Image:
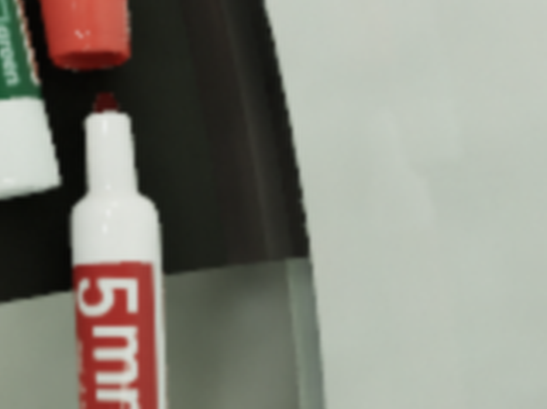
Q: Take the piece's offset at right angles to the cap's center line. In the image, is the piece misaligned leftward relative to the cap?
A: No

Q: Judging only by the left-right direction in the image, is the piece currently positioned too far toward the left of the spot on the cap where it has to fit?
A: No
